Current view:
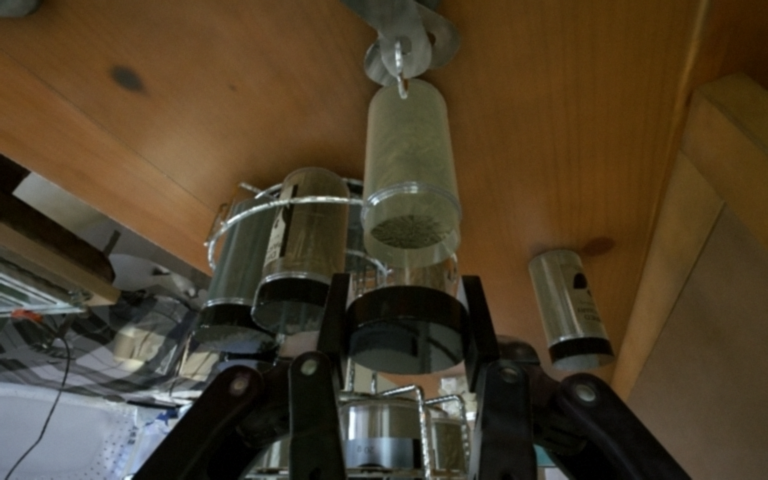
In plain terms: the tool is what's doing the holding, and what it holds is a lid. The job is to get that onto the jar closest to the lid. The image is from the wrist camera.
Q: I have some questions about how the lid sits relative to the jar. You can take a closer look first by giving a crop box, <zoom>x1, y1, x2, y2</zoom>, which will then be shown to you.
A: <zoom>260, 160, 520, 420</zoom>
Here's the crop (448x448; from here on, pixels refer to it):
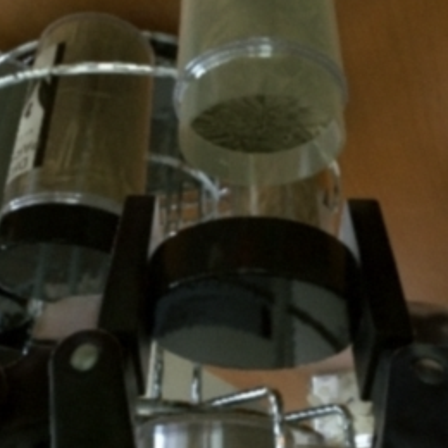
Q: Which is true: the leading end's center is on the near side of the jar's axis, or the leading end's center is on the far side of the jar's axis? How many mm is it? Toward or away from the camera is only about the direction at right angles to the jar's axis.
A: 2.5 mm to the far side
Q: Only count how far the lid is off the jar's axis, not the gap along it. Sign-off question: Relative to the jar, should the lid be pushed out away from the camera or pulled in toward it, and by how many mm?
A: In toward the camera, 2.5 mm
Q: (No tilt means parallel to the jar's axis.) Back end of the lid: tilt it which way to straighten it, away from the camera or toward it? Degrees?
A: Away from the camera, 7°
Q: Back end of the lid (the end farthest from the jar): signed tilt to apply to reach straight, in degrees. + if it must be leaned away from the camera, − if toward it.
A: 7°
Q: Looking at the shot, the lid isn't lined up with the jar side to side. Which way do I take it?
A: Right
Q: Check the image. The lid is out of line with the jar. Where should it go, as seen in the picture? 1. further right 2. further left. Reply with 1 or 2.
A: 1
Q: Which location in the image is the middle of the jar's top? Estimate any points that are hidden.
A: x=261, y=143
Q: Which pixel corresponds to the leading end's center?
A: x=252, y=275
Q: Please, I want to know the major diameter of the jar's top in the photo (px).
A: 168
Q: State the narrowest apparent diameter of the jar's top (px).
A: 95
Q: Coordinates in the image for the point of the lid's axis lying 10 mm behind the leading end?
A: x=252, y=318
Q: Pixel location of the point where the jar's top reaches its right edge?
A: x=346, y=141
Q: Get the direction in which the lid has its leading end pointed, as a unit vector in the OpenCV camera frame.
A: [0.04, -0.74, 0.67]
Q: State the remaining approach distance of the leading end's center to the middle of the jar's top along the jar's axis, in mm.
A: 32.5 mm
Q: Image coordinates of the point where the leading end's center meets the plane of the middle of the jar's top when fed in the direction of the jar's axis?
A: x=249, y=150
